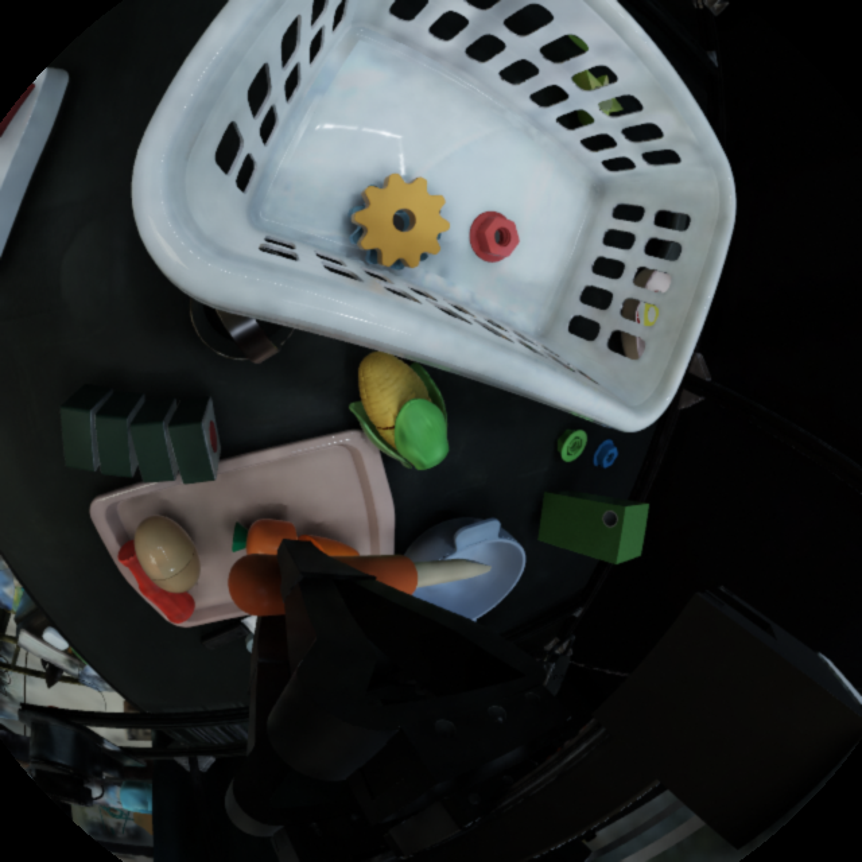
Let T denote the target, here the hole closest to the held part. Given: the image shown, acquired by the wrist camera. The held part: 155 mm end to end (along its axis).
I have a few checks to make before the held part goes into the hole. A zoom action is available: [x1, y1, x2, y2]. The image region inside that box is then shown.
[380, 370, 710, 700]
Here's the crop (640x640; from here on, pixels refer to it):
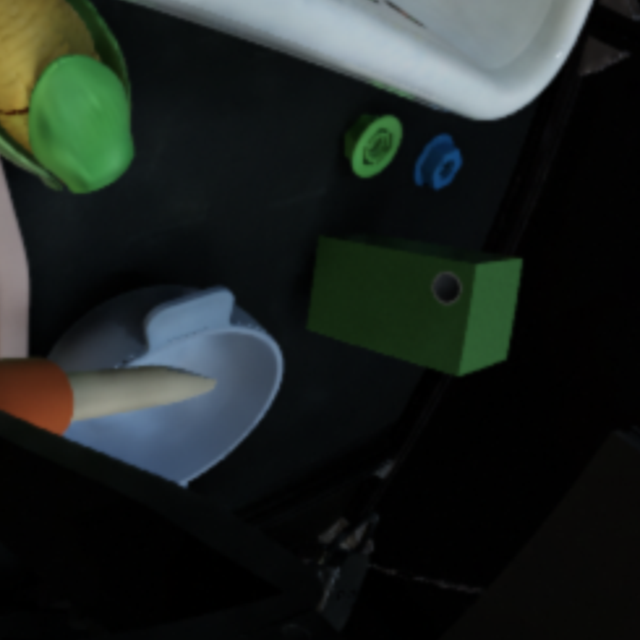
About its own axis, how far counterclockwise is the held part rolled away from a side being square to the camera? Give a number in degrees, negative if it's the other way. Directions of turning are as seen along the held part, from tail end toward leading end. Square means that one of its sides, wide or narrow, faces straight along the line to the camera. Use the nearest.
-26
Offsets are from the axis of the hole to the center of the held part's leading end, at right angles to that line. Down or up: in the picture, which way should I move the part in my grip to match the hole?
up
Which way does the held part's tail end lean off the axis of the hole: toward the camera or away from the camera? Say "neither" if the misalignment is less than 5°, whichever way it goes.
Toward
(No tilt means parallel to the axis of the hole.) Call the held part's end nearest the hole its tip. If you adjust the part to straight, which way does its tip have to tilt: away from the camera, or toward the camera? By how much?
Toward the camera, 23 degrees
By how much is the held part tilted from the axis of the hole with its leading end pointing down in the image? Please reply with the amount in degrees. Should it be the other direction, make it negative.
+1
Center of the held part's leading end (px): (198, 378)
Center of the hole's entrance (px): (446, 288)
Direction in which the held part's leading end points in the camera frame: [0.59, 0.23, 0.77]
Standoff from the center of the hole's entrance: 152.1 mm
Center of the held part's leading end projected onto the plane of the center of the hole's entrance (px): (449, 329)
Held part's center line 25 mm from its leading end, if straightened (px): (132, 387)
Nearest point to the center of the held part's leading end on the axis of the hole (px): (195, 318)
